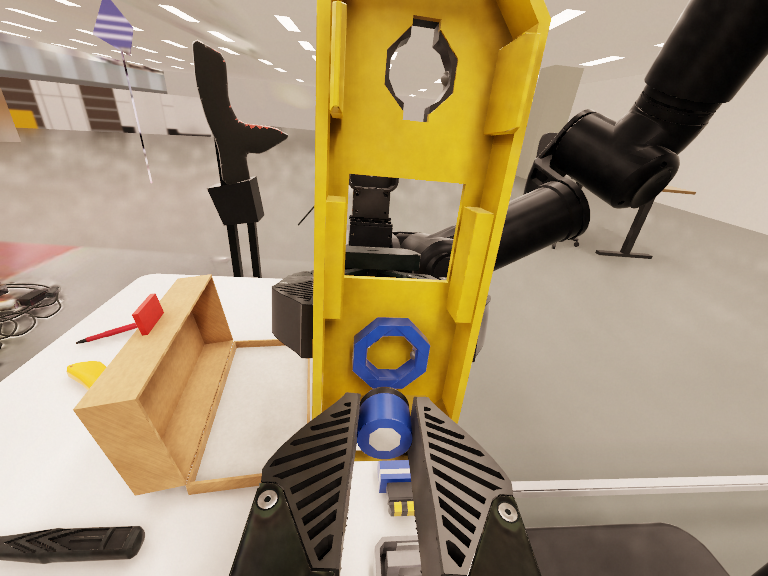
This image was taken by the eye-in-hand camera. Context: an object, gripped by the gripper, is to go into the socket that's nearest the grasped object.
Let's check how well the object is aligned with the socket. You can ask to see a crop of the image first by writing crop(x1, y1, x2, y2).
crop(300, 310, 450, 460)
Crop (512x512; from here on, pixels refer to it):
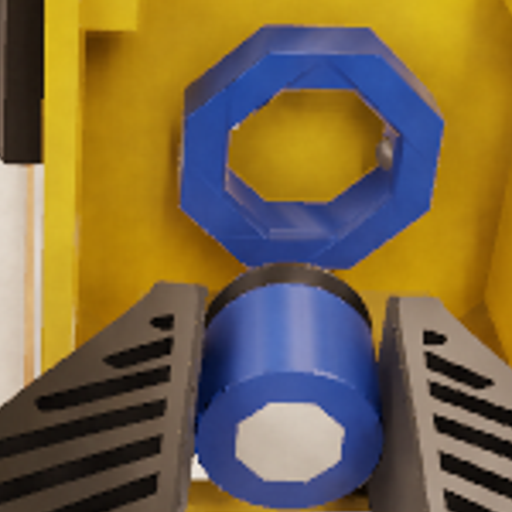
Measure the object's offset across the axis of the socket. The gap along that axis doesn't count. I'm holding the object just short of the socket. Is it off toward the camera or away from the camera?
It's off away from the camera.
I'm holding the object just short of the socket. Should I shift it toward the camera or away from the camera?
I should shift it toward the camera.
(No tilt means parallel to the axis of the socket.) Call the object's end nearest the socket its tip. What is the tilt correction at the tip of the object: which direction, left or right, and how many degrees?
Left, 6°
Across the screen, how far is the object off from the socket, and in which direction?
7.1 mm to the left
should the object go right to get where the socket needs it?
yes
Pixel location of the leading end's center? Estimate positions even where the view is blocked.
(286, 320)
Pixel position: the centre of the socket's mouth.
(311, 167)
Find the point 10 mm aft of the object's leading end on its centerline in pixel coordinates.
(288, 378)
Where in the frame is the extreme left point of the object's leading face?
(207, 330)
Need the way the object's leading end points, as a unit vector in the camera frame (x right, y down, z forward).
[-0.02, -0.39, 0.92]
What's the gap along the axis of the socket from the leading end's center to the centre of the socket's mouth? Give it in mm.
15.7 mm
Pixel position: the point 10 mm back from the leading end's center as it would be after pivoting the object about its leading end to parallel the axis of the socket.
(296, 378)
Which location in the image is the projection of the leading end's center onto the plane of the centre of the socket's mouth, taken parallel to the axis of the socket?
(274, 242)
